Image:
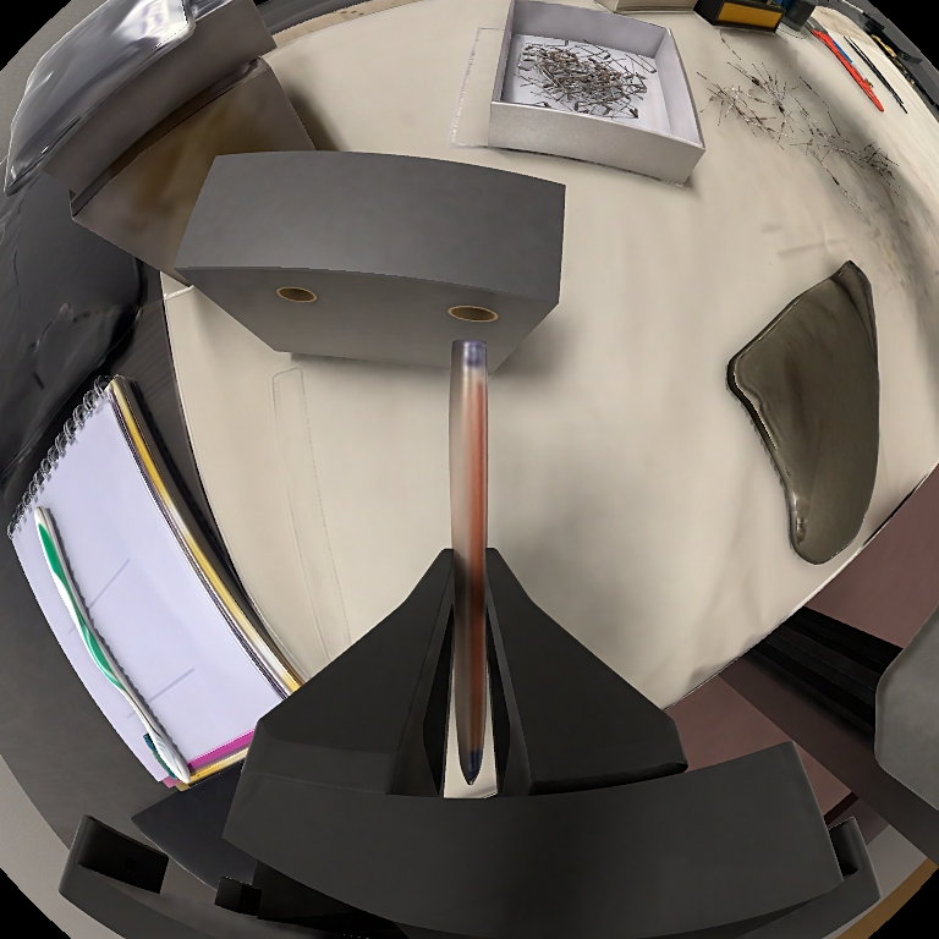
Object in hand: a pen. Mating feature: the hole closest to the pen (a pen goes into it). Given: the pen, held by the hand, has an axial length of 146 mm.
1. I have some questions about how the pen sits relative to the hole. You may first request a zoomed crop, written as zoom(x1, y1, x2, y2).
zoom(360, 260, 580, 480)
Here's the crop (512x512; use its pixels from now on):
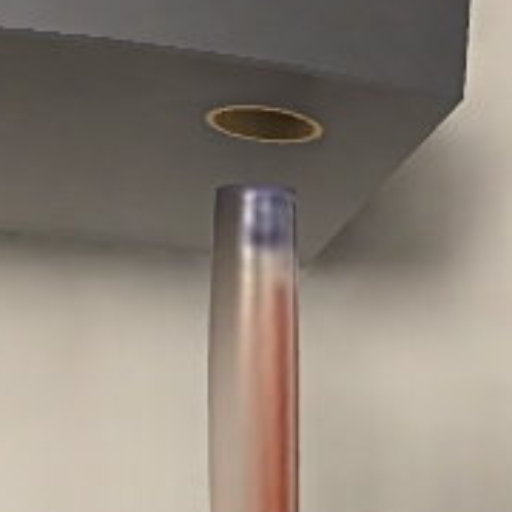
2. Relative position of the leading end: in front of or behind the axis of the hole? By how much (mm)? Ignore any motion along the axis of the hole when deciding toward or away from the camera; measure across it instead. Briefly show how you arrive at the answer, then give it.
Leading end at x=255, y=190, hole at x=264, y=124
Gap along the axis ≈ 7.5 mm
Pushed straight in, it lands at x=263, y=129
Its miss has a component of 4.6 px away from the viewer
Scale that way ≈ 2.97 px/mm
Offset = 4.6 / 2.97 = 1.5 mm
Answer: Behind, 1.5 mm
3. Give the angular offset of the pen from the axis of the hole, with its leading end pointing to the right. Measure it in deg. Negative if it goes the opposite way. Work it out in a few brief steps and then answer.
Leading end at x=255, y=190
30 mm back along its center line: x=255, y=453
If it were straight, that would be at x=221, y=451
The difference has a component of 34.2 px to the right
At about 8.95 px/mm, that's 34.2 / 8.95 = 3.8 mm
Its back end leans asin(3.8 / 30) = 7° that way, so its leading end points to the left
Answer: -7
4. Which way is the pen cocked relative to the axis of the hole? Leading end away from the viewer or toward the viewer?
Toward
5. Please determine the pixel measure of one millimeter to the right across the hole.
8.8
